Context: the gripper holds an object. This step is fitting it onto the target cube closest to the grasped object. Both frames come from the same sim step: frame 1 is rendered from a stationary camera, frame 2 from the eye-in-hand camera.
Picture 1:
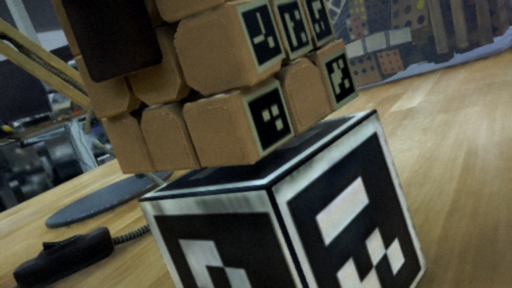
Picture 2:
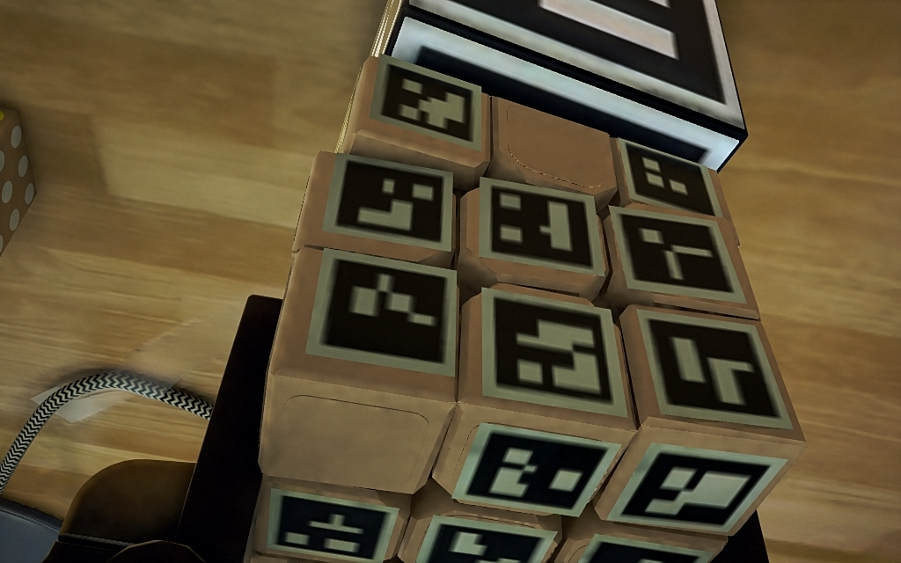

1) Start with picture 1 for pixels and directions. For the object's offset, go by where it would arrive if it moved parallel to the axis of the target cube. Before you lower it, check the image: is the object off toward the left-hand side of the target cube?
Yes
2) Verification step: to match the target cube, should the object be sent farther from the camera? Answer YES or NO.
NO
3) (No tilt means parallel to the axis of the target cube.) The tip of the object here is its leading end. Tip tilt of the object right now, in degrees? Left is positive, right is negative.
+2.7°
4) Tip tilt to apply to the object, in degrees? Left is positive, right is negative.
-2.7°
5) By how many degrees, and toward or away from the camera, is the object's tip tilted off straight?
3.1 degrees, away from the camera.
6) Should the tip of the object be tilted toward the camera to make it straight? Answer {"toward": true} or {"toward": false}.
{"toward": true}
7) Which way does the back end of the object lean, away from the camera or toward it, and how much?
Toward the camera, 3.1 degrees.
